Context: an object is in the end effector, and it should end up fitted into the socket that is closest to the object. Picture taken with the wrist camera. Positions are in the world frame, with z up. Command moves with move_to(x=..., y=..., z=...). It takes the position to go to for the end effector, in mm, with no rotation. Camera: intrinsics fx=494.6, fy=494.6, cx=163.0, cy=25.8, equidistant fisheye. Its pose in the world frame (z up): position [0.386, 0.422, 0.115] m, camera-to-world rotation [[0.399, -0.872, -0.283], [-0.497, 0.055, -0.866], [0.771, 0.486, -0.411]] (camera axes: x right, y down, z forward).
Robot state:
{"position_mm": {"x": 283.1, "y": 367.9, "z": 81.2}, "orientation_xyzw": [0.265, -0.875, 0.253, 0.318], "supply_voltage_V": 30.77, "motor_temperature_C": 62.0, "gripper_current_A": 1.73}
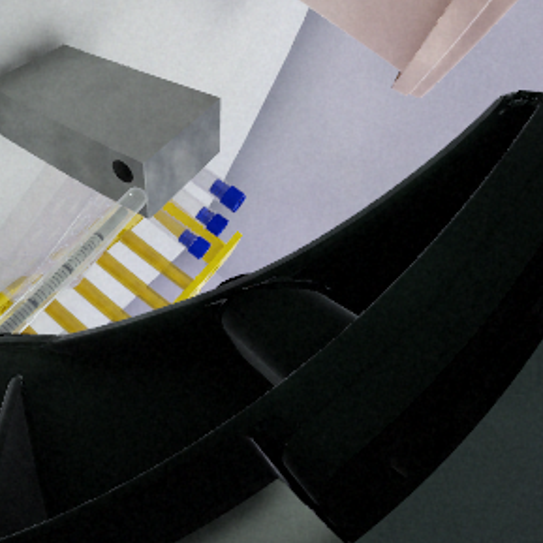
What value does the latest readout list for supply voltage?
30.77 V

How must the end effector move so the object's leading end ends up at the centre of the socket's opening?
move_to(x=280.7, y=362.2, z=71.0)
